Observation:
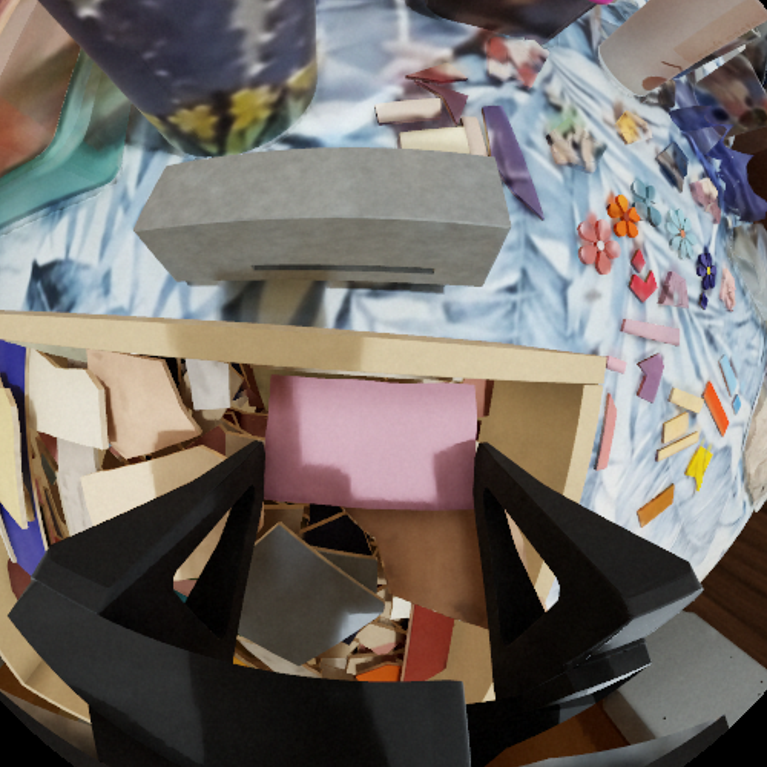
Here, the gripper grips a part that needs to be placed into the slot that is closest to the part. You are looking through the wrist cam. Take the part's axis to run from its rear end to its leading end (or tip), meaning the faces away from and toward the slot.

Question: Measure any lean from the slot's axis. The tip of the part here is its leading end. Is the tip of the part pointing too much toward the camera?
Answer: Yes

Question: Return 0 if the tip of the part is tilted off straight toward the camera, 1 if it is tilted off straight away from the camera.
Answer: 0

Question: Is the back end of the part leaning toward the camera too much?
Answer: No

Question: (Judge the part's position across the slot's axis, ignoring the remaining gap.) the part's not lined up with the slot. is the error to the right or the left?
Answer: to the right
